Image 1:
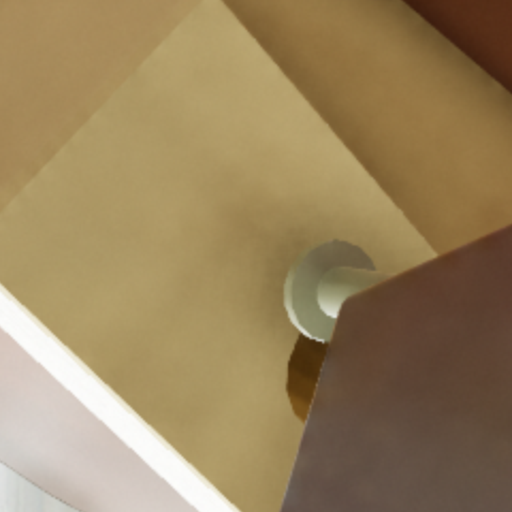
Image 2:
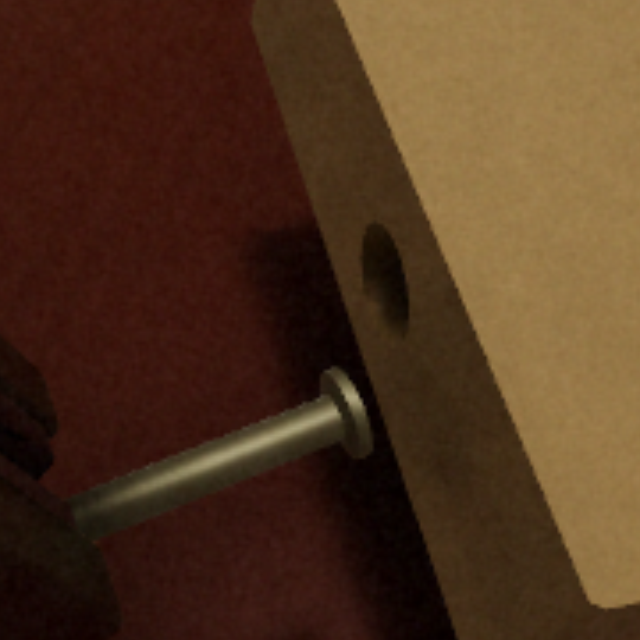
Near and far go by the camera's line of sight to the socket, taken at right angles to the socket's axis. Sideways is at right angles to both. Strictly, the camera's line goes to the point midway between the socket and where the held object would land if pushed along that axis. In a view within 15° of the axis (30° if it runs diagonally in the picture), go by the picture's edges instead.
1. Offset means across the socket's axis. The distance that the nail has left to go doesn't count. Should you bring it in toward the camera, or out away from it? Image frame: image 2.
Out away from it
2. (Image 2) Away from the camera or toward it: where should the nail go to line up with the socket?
Away from it
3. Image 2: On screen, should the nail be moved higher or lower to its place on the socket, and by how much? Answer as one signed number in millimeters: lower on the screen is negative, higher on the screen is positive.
+8 mm
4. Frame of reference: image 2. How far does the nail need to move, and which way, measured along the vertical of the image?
8 mm toward the top
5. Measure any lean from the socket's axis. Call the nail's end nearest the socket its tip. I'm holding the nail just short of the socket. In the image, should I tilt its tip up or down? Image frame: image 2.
Down
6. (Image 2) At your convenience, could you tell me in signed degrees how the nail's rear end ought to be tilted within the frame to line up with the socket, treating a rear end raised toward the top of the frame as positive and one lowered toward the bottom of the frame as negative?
+11°
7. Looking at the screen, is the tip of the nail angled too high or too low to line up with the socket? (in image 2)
Too high
